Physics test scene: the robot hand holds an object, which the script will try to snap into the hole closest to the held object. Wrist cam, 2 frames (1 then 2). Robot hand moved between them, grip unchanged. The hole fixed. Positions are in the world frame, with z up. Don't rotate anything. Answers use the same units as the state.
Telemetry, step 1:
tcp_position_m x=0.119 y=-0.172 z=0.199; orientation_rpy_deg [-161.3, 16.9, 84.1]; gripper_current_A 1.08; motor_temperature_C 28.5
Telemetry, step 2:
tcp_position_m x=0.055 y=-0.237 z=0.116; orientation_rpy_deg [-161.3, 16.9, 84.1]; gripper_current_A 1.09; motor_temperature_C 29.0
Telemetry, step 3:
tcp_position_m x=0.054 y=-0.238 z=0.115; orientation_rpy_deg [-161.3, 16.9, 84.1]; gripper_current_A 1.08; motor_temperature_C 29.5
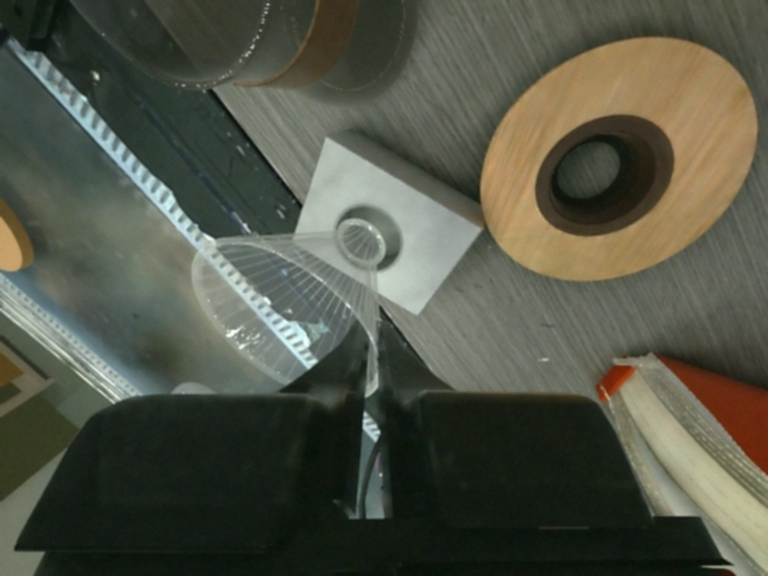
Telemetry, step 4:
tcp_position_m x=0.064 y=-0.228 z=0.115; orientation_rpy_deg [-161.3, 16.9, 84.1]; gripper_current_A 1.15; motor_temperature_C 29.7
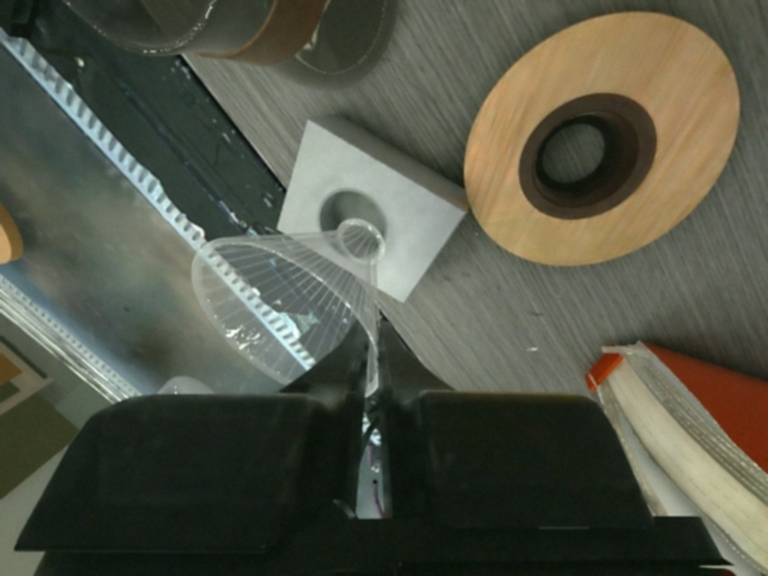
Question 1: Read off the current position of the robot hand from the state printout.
x=0.064 y=-0.228 z=0.115
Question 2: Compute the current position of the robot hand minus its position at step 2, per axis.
x=0.009 y=0.009 z=-0.001
